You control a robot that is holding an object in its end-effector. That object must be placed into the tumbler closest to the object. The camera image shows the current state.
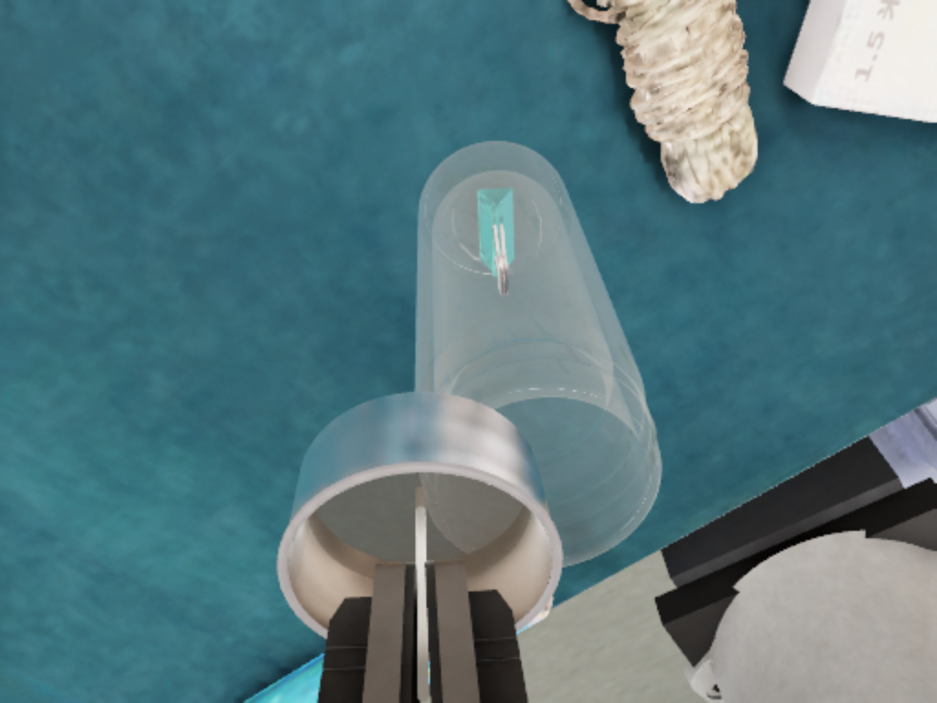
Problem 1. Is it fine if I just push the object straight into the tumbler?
Not yet. Tilt the object's back end 2 degrees toward the camera, pivoting on its leading end. Shift the object 27 mm right and 34 mm away from the camera. Then slide it straight in.
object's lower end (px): (420, 487)
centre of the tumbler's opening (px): (542, 485)
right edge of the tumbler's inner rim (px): (649, 475)
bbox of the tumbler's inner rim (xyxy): [436, 398, 648, 562]
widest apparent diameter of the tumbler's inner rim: 213 px
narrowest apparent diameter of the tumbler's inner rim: 162 px
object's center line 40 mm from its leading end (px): (422, 660)
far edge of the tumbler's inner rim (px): (546, 562)
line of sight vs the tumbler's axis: 41 degrees
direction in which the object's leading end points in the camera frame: [-0.06, -0.55, 0.83]
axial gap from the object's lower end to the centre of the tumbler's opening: 36 mm
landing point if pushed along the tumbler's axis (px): (421, 387)
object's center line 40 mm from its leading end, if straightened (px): (418, 654)
